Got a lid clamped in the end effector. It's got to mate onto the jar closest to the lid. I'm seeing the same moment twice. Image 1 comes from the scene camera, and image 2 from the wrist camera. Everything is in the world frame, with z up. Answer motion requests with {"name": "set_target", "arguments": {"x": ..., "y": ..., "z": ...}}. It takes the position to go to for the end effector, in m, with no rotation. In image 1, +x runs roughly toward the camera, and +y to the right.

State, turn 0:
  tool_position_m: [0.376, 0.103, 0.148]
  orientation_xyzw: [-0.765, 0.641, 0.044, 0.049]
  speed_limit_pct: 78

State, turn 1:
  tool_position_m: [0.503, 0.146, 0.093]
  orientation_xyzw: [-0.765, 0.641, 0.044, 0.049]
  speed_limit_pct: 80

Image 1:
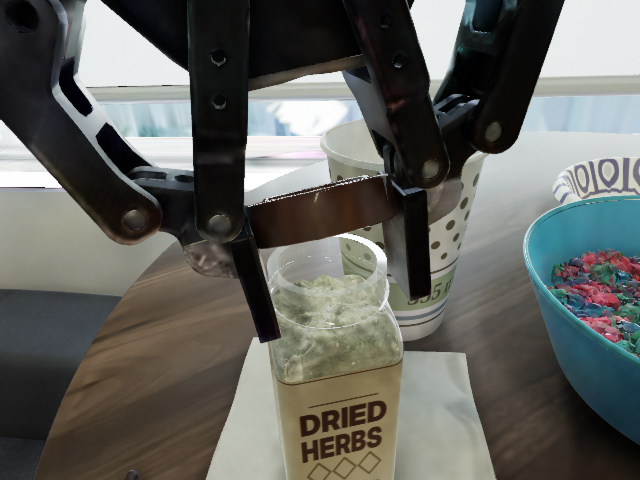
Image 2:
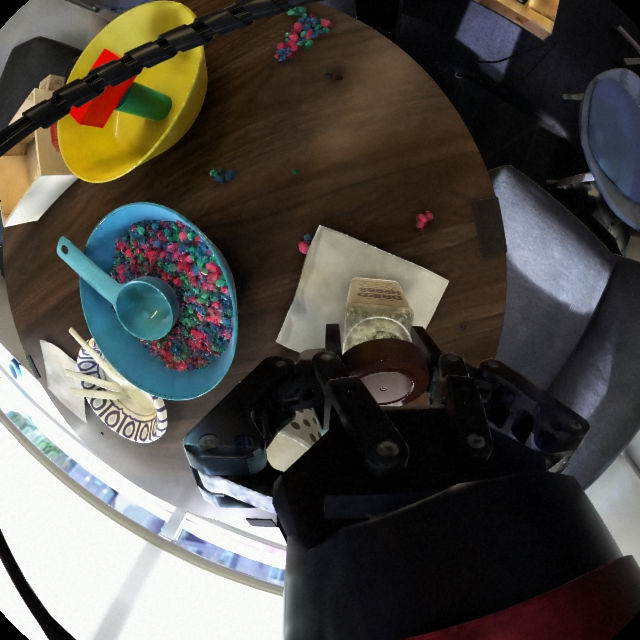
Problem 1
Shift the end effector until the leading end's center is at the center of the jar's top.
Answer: {"name": "set_target", "arguments": {"x": 0.502, "y": 0.146, "z": 0.081}}
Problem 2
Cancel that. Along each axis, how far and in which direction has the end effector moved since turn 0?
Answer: [0.127, 0.043, -0.055]
